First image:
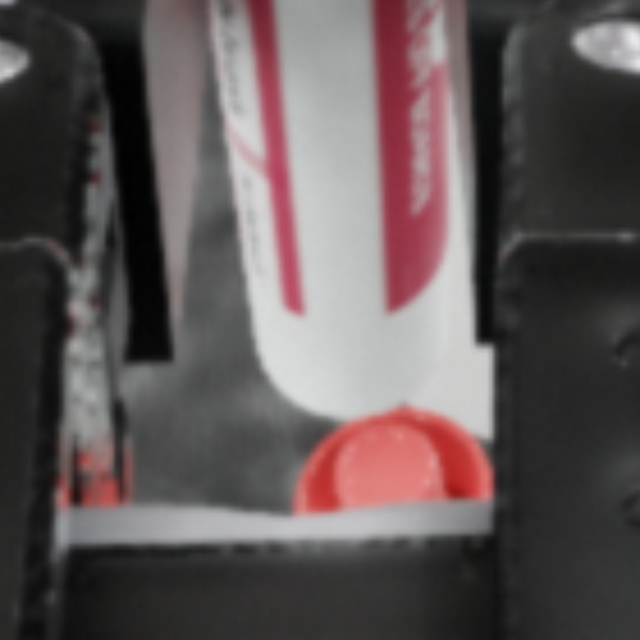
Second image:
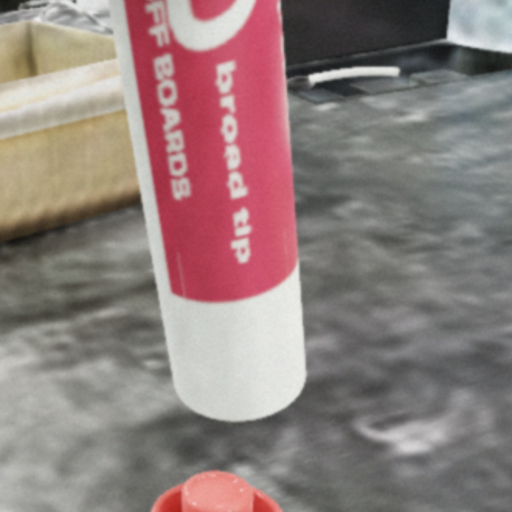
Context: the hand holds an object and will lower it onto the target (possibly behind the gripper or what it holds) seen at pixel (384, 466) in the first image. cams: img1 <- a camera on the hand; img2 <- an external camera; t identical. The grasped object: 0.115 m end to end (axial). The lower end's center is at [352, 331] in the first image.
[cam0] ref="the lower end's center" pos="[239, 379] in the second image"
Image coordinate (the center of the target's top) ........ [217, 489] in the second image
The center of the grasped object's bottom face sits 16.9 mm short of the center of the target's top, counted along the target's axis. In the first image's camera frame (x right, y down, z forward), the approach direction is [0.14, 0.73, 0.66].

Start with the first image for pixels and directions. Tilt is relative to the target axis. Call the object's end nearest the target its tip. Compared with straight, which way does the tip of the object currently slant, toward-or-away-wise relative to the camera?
Away from the camera
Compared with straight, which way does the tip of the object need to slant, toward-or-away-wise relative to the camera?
Toward the camera
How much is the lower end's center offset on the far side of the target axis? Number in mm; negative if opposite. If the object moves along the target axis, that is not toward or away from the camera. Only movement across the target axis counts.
3.0
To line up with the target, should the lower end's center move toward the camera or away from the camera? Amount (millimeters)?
toward, 3.0 mm
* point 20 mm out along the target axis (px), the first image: [348, 340]
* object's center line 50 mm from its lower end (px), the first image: [331, 26]
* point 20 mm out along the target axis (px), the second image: [217, 363]
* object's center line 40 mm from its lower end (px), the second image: [205, 103]
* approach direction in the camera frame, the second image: [0.08, 0.91, 0.41]
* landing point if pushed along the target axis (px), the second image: [237, 485]
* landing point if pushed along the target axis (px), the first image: [382, 437]
